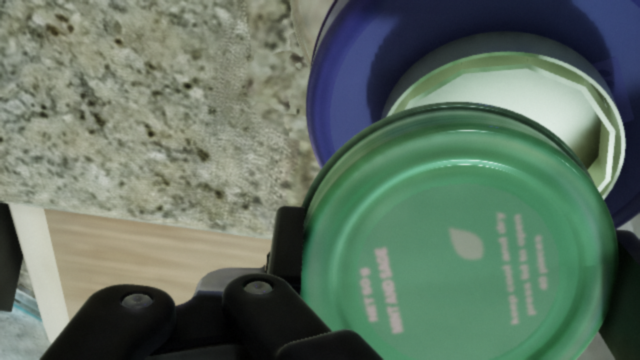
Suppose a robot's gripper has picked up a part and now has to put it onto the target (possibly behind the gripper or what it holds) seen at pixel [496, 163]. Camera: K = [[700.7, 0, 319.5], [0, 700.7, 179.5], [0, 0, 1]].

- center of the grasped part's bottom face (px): [447, 252]
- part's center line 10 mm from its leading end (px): [454, 271]
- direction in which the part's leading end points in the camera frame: [0.02, -0.33, 0.95]
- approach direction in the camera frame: [0.13, -0.61, 0.78]
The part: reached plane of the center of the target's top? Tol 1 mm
no
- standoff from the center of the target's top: 39.9 mm
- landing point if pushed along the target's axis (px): [446, 153]
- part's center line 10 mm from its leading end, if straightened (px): [448, 282]
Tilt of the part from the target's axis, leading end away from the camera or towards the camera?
away
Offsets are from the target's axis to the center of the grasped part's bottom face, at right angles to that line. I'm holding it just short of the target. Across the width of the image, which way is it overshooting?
To the left.
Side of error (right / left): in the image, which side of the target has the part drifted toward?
Left
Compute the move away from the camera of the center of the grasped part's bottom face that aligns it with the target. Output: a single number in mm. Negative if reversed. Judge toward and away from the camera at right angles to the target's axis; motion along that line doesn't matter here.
+4.5
